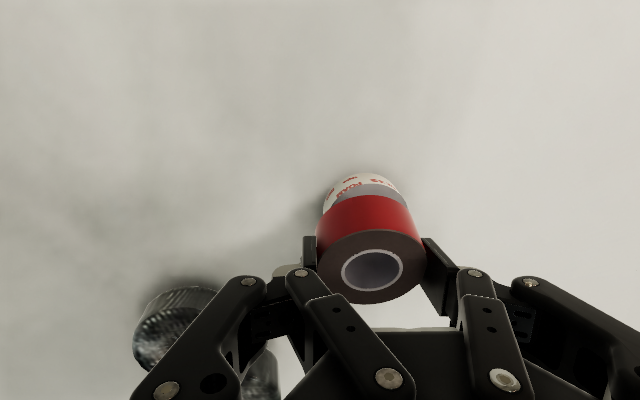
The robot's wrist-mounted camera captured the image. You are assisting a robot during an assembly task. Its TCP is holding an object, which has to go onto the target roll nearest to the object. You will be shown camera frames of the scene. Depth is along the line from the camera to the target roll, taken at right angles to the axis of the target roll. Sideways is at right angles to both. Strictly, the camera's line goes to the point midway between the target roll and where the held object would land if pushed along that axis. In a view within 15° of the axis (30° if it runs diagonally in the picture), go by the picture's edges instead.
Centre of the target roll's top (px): [367, 222]
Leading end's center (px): [364, 234]
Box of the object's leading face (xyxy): [315, 194, 414, 267]
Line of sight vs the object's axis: 44°
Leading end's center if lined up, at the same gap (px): [370, 228]
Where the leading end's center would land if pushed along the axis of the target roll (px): [362, 228]
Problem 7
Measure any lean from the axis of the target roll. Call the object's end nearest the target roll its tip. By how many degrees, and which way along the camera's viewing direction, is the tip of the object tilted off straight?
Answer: 10° toward the camera
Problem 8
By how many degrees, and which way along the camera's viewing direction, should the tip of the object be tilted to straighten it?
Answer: 10° away from the camera
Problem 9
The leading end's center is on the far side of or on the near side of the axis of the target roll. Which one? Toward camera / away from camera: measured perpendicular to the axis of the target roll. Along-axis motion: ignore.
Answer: Far side
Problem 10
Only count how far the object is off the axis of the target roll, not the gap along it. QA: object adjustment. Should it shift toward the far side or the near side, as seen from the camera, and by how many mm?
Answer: Near side, 2 mm
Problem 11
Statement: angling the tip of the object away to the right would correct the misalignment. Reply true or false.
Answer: false
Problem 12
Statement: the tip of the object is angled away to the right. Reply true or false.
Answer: true
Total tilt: 13°
